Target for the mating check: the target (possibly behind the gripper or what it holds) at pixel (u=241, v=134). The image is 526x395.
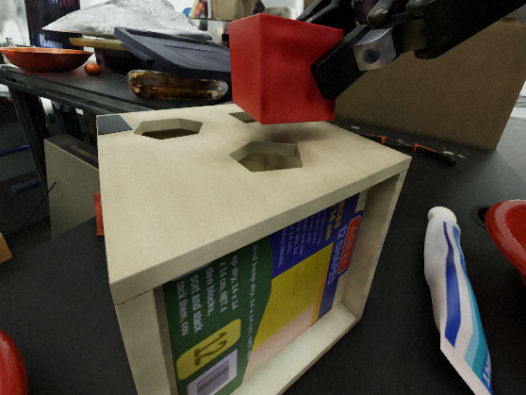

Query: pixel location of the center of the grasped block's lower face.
(280, 111)
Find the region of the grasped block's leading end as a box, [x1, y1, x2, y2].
[231, 102, 335, 125]
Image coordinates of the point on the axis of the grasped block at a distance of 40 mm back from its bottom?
(289, 40)
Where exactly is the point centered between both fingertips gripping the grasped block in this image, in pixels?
(291, 80)
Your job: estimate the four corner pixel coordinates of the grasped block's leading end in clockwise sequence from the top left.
(231, 102), (294, 102), (335, 121), (261, 125)
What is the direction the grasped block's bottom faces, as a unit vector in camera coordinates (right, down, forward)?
[-0.12, 0.93, 0.36]
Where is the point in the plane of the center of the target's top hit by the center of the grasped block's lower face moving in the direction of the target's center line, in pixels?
(279, 133)
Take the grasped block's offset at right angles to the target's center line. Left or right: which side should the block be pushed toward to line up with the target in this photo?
left
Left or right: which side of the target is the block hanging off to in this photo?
right
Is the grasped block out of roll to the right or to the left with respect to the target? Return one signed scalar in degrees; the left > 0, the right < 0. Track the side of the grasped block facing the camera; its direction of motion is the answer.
7
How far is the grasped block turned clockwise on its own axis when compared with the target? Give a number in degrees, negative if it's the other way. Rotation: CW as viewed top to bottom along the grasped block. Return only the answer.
7
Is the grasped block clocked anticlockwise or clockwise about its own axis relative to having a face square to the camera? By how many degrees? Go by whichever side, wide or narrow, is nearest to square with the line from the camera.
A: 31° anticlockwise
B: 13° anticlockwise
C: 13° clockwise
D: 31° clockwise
A
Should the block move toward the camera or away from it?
toward
